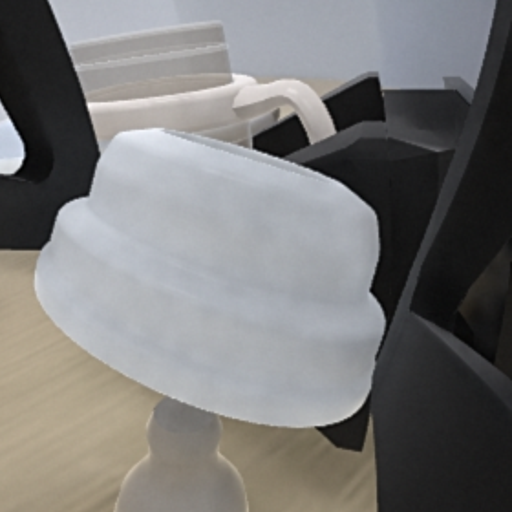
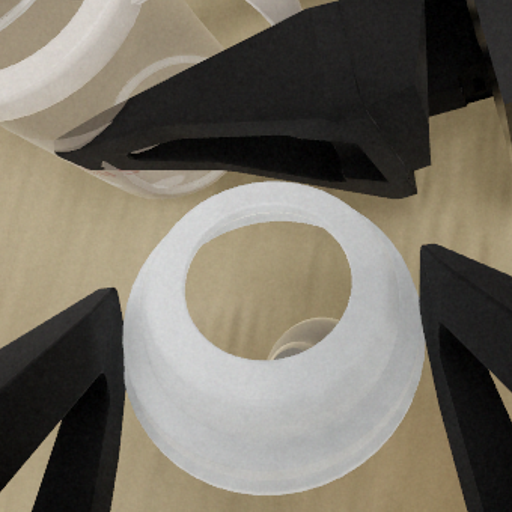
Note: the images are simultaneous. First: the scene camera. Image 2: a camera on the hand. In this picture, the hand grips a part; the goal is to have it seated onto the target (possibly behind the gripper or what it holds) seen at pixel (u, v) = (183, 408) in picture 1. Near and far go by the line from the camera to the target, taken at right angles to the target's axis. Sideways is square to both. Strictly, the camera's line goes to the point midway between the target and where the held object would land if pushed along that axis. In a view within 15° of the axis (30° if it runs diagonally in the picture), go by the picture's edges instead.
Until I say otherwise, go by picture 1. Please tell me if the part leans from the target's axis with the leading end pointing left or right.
Left
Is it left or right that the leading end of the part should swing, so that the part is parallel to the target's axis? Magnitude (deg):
20° right
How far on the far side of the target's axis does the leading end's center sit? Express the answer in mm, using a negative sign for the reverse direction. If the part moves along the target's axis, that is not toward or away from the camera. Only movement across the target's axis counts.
5
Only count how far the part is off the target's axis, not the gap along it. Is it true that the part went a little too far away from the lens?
Yes
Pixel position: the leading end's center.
[206, 316]
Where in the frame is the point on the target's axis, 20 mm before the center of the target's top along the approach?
[178, 289]
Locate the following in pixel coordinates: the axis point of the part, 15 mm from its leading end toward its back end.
[236, 216]
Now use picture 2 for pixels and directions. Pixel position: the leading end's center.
[276, 336]
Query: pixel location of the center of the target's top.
[292, 373]
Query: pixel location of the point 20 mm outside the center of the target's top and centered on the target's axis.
[260, 371]
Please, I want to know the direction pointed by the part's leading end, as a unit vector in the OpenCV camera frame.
[-0.04, 0.57, 0.82]
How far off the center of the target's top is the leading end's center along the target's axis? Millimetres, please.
13 mm
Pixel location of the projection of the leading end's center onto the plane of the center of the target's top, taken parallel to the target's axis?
[295, 340]
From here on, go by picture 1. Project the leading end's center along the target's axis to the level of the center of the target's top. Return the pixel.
[207, 388]
